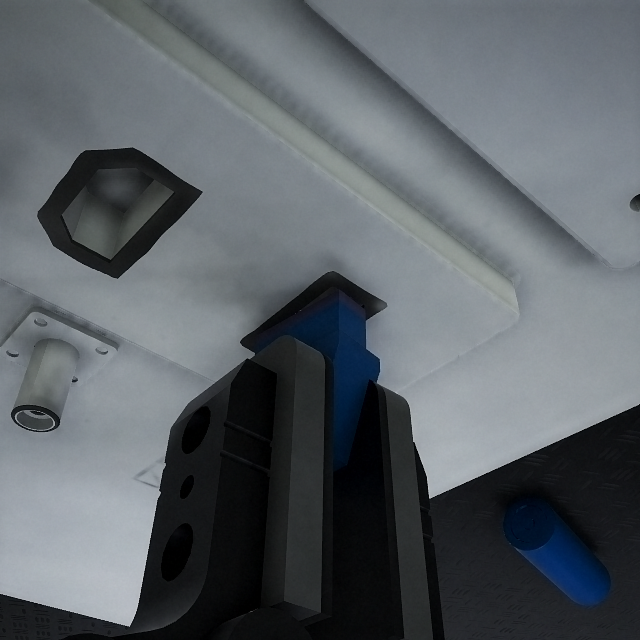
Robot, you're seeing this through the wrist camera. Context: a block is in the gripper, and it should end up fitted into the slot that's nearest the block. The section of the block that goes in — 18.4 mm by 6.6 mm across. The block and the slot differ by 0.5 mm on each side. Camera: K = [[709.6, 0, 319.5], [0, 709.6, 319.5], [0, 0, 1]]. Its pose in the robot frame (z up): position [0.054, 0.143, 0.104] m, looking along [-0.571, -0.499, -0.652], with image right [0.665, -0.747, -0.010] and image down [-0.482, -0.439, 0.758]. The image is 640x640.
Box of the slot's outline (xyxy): [260, 288, 360, 358]
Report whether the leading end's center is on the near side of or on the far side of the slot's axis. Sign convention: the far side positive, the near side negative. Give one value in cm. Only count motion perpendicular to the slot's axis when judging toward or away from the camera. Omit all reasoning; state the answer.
-0.19
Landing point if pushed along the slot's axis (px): (309, 317)
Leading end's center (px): (309, 323)
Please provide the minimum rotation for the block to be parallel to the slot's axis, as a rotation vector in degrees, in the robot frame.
[0, 2, 0]
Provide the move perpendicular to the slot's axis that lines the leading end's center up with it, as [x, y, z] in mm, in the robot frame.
[-1.4, -1.3, 0.0]
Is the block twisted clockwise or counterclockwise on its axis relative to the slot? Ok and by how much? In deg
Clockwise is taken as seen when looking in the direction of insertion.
Clockwise, 7 deg
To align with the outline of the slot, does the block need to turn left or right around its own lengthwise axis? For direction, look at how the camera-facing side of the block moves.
Left
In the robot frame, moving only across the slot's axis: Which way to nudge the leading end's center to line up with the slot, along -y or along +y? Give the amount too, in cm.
-y, 0.13 cm
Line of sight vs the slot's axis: 50 deg
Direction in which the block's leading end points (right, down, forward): [0.03, -0.77, 0.64]
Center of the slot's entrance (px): (309, 325)
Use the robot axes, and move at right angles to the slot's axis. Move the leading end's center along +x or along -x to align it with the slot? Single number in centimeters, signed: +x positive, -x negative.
-0.14
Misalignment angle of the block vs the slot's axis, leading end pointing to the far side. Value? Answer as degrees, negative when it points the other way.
-1
